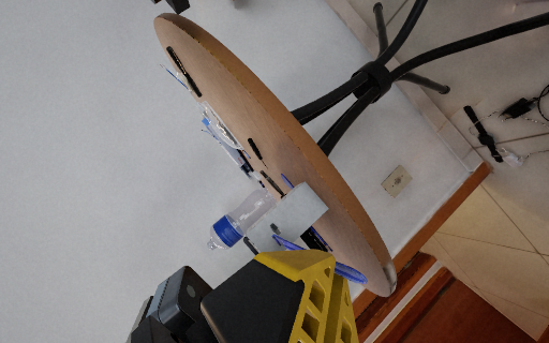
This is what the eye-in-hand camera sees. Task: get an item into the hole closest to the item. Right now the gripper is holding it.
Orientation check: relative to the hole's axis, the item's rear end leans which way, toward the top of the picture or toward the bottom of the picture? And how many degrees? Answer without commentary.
Down, 6°
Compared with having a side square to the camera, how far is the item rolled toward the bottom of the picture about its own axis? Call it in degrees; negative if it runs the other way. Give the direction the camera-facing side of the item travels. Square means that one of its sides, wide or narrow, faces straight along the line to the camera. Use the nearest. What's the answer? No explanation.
-22
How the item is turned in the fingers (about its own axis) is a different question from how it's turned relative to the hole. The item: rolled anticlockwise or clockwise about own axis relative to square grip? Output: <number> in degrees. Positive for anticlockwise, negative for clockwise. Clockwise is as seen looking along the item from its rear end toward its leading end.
0
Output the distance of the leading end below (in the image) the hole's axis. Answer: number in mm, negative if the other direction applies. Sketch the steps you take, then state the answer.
Leading end at (276, 239), hole at (275, 229)
Gap along the axis ≈ 33.9 mm
Pushed straight in, it lands at (273, 233)
Its miss has a component of 4.2 px toward the bottom of the picture
Scale that way ≈ 1.06 px/mm
Offset = 4.2 / 1.06 = 4.0 mm
Answer: 4.0
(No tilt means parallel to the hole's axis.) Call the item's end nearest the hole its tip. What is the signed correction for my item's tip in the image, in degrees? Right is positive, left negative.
27°
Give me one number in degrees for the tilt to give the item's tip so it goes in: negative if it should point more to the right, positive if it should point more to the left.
-27°
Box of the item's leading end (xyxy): [271, 233, 281, 245]
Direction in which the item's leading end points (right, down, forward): [-0.52, 0.03, 0.85]
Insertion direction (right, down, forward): [-0.07, 0.15, 0.99]
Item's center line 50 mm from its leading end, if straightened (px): (283, 255)
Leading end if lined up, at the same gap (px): (278, 234)
